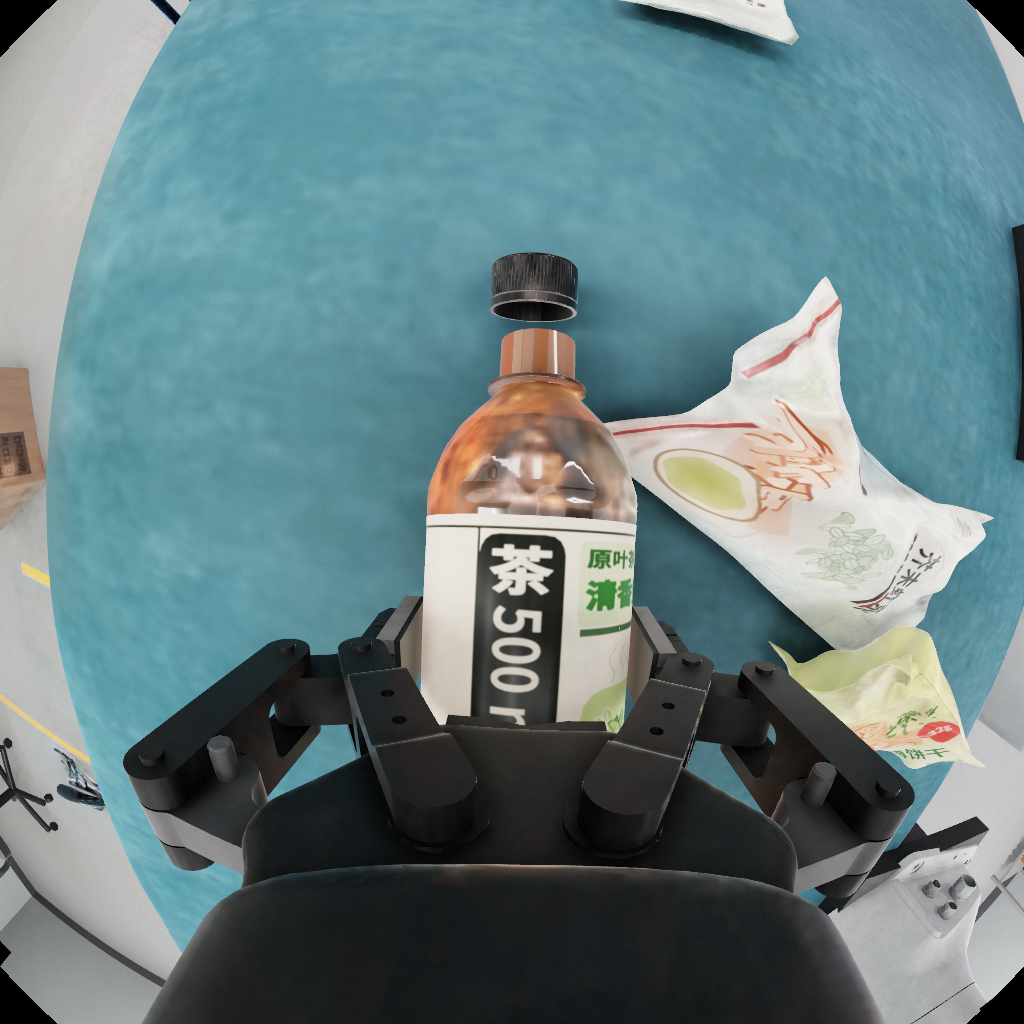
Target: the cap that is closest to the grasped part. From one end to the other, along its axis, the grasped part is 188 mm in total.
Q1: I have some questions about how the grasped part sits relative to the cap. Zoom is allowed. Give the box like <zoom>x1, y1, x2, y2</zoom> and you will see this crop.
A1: <zoom>380, 250, 790, 660</zoom>
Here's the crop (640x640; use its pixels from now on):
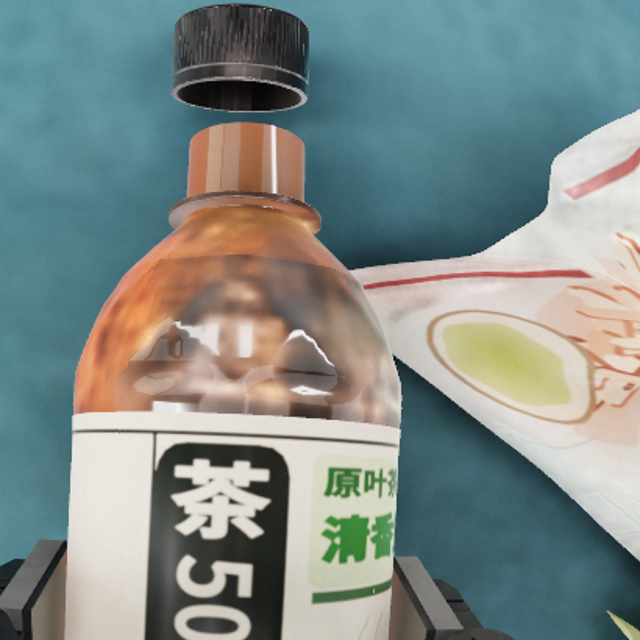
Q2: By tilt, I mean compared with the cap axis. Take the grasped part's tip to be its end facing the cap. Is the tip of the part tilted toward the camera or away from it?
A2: away
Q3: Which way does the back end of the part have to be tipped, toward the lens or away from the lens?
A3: Away from the lens
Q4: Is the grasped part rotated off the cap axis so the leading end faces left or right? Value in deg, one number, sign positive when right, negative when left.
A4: 0
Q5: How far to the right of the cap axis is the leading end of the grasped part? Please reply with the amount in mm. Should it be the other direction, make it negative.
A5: 2.2
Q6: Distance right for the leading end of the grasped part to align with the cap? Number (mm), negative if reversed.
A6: -2.2
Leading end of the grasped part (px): (247, 147)
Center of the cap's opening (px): (239, 96)
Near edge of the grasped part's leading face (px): (248, 122)
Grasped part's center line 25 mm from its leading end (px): (243, 256)
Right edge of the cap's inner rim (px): (302, 100)
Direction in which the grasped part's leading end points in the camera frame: [0.05, -1.00, 0.07]
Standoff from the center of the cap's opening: 11.4 mm
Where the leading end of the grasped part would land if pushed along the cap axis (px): (249, 97)
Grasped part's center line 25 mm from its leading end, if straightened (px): (242, 260)
